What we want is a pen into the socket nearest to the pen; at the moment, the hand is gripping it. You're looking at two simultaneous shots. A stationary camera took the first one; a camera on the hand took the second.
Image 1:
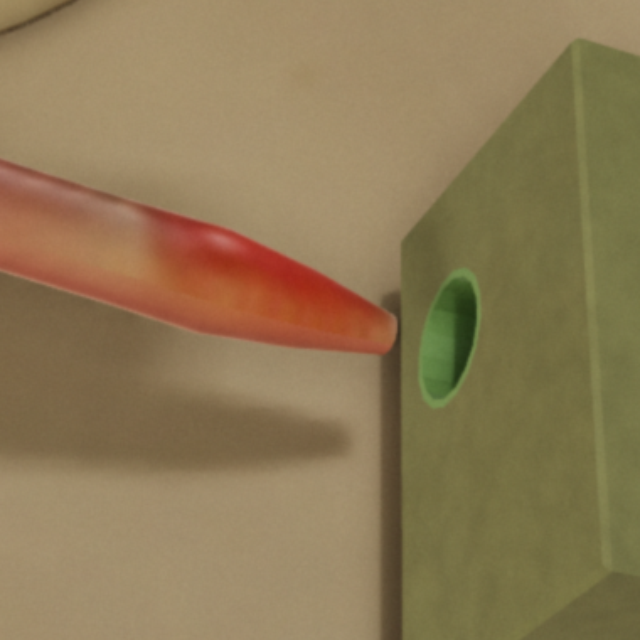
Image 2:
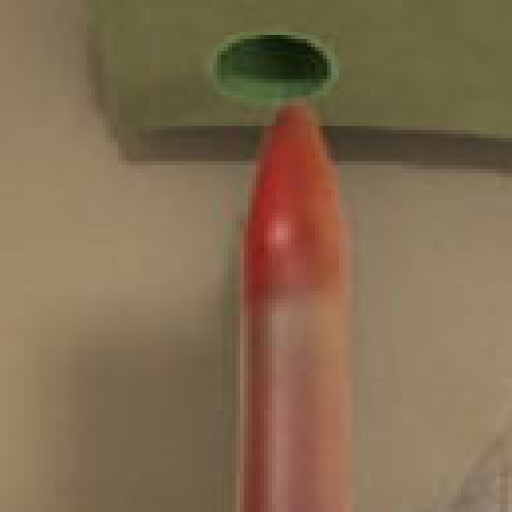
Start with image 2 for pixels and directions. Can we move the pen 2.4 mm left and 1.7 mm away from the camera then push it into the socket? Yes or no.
No. Swing the pen's tail end 8 degrees away from the camera, pivoting on its leading end. Then make that move, and slide it straight in.
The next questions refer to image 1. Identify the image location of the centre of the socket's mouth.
(448, 337)
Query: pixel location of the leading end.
(386, 334)
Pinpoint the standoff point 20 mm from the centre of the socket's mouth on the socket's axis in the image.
(270, 297)
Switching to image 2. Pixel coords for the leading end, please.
(293, 112)
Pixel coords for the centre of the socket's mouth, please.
(272, 69)
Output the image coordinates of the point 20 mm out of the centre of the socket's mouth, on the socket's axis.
(271, 207)
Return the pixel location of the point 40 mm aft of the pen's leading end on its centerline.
(294, 425)
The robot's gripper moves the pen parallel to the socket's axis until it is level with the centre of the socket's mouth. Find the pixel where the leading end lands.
(293, 61)
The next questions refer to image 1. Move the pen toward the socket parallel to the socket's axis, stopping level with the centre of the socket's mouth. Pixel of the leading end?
(456, 350)
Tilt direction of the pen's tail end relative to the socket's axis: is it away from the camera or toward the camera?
Toward
